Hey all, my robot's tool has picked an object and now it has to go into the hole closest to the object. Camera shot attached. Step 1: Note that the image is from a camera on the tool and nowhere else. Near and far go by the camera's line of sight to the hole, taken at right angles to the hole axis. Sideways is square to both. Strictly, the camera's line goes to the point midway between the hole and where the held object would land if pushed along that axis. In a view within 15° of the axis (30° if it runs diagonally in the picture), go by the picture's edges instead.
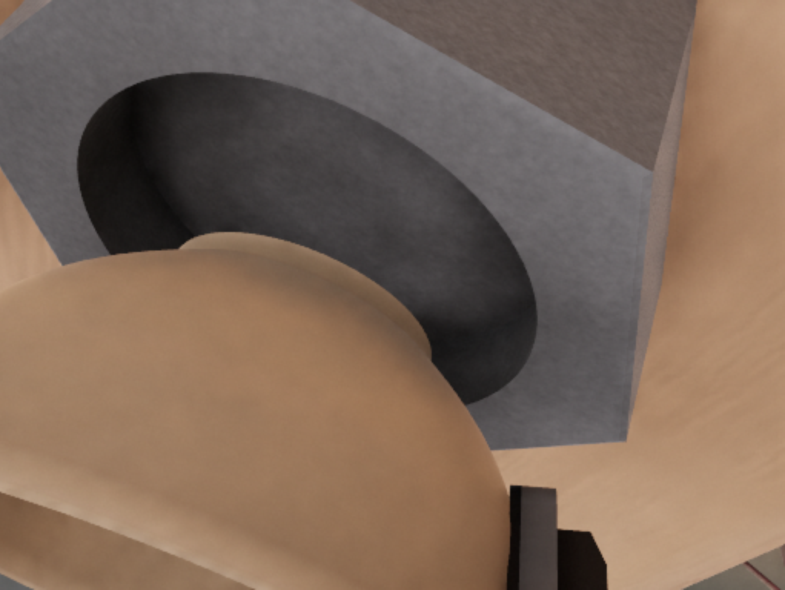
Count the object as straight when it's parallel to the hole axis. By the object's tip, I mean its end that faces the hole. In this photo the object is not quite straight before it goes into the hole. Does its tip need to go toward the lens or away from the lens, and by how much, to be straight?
Away from the lens, 5°

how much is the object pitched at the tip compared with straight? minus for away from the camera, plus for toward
+5°

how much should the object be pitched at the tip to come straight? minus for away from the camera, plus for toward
-5°

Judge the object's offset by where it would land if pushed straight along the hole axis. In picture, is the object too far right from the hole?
Yes

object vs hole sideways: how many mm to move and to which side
3.9 mm, left

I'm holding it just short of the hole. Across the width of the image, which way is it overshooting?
To the right.

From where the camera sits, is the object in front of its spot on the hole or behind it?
behind

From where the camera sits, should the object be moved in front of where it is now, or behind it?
in front

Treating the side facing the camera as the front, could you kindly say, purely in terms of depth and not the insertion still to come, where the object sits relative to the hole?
Behind it

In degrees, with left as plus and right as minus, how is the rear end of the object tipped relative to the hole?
-3°
